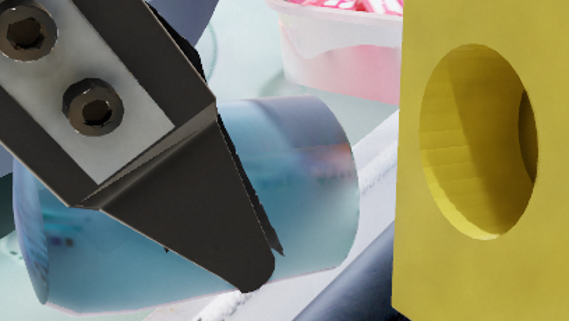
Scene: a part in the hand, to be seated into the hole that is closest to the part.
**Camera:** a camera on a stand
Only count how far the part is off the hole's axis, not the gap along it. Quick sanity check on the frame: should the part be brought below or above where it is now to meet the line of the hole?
Above
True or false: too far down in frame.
True
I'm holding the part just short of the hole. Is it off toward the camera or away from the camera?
It's off away from the camera.
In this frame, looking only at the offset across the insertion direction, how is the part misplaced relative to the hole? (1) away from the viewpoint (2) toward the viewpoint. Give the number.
1
